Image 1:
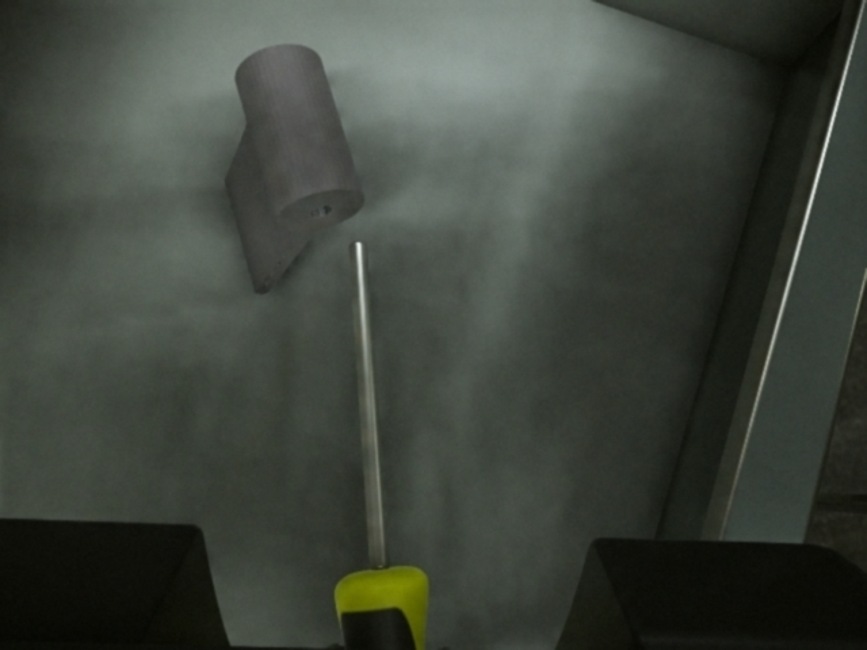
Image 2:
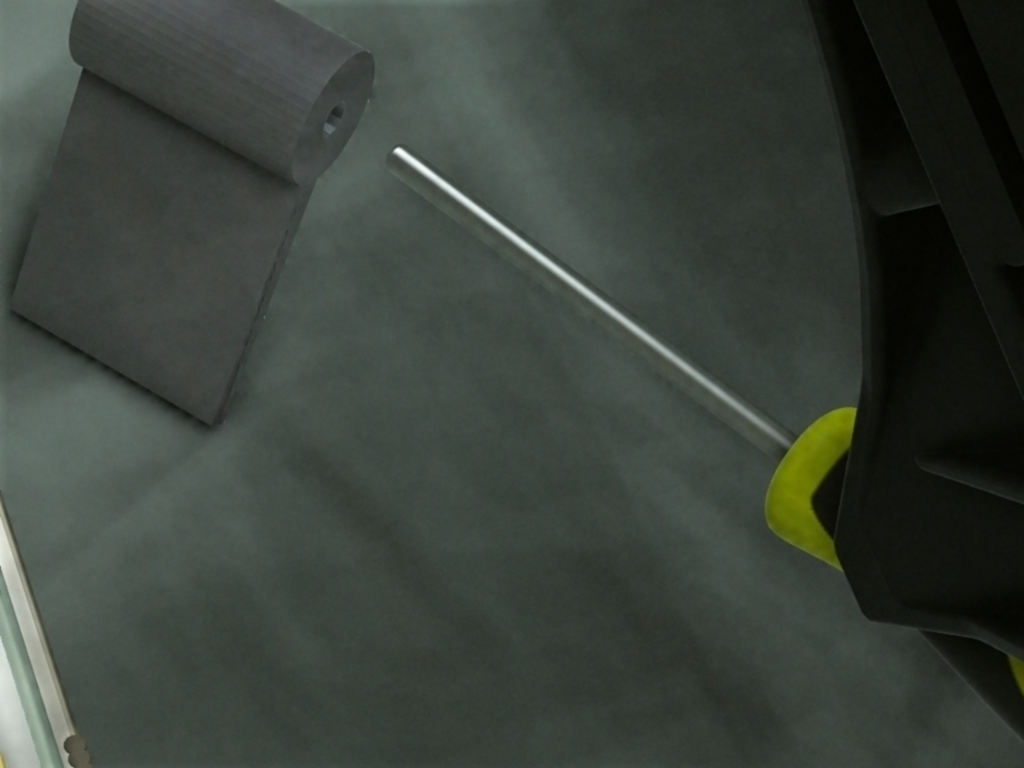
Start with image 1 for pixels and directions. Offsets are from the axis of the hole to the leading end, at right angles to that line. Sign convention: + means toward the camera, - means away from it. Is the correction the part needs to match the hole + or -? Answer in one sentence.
The correction is +.
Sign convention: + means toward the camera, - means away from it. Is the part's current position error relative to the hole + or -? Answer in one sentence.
The error is -.
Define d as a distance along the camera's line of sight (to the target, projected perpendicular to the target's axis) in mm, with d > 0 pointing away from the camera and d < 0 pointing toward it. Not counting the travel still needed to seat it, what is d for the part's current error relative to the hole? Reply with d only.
8.7
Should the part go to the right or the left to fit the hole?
It should go to the left.
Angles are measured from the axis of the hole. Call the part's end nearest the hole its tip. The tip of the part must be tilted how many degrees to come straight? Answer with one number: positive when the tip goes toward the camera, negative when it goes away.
+3.5°
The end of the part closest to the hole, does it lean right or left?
It leans right.
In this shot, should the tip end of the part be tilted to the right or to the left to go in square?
It should be tilted to the left.
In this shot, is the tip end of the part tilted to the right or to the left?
It's tilted to the right.
